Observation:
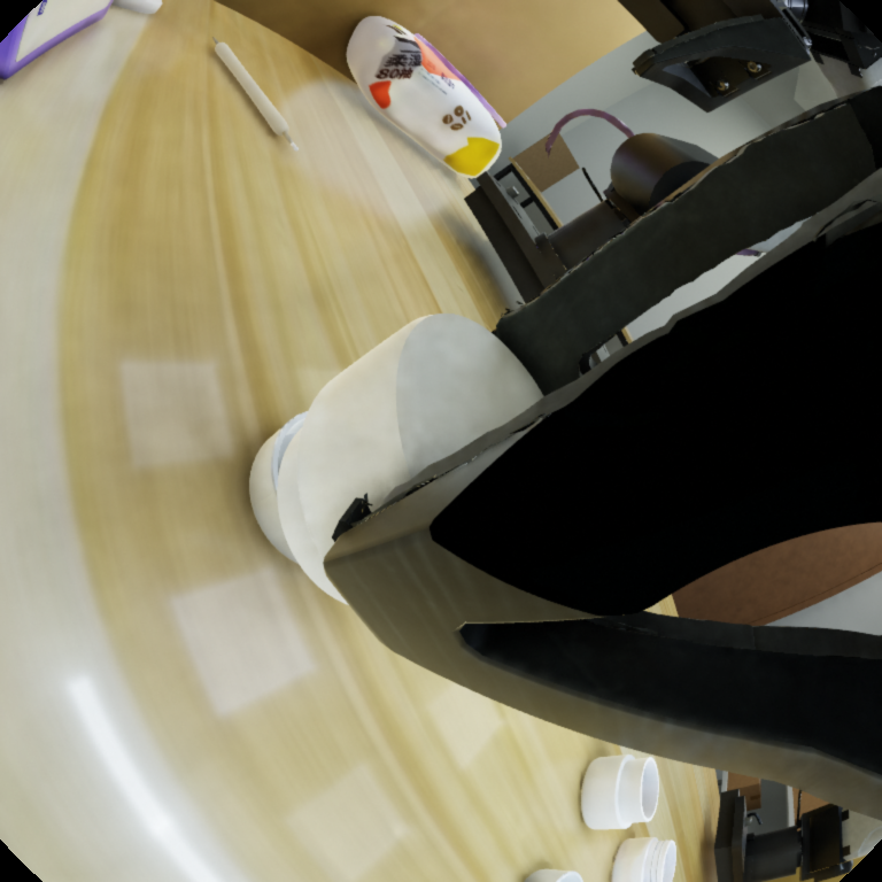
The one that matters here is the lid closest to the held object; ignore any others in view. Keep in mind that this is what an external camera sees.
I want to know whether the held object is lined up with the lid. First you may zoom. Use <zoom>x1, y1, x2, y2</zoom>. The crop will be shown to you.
<zoom>50, 380, 500, 830</zoom>
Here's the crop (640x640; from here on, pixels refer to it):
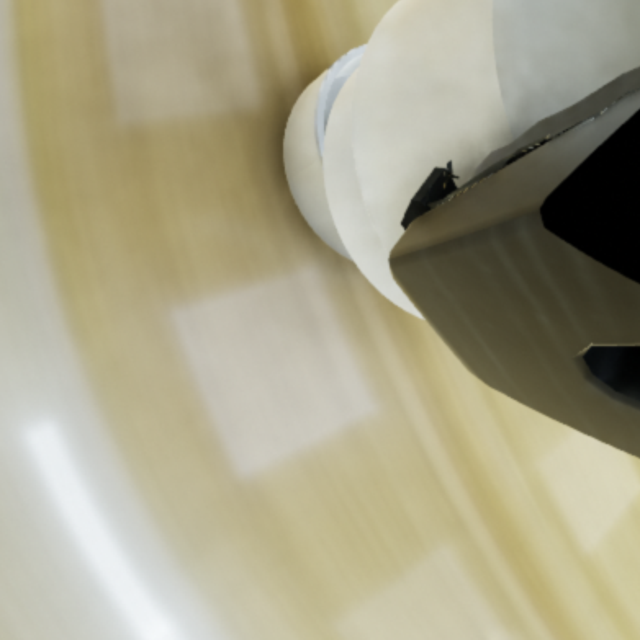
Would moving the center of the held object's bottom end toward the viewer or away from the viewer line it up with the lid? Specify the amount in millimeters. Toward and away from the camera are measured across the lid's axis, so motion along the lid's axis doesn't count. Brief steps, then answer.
Leading end at (454, 179), lid at (417, 144)
Gap along the axis ≈ 21.4 mm
Pushed straight in, it lands at (346, 230)
Its miss has a component of 102.6 px toward the viewer
Scale that way ≈ 5.7 px/mm
Offset = 102.6 / 5.7 = 18.0 mm
Final answer: Away, 18.0 mm
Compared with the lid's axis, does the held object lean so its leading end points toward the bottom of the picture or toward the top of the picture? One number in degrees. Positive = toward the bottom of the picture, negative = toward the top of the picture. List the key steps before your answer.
Leading end at (454, 179)
10 mm back along its center line: (526, 152)
If it were straight, that would be at (526, 144)
The difference has a component of 7.0 px toward the bottom of the picture
At about 11.37 px/mm, that's 7.0 / 11.37 = 0.6 mm
Its rear end leans asin(0.6 / 10) = 3° that way, so its leading end points toward the top of the picture
Final answer: -3
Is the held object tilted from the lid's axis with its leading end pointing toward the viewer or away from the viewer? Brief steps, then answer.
Leading end at (454, 179)
10 mm back along its center line: (526, 152)
If it were straight, that would be at (526, 144)
The difference has a component of 4.2 px toward the viewer
At about 6.93 px/mm, that's 4.2 / 6.93 = 0.6 mm
Its rear end leans asin(0.6 / 10) = 3° that way, so its leading end points away from the viewer
Final answer: Away
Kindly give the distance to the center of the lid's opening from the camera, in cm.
8.6 cm
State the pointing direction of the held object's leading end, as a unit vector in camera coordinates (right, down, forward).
[-0.74, 0.34, 0.58]
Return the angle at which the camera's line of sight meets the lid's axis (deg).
43°
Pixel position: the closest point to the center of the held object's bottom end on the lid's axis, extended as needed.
(521, 84)
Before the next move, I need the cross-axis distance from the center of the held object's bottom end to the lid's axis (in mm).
18.9 mm
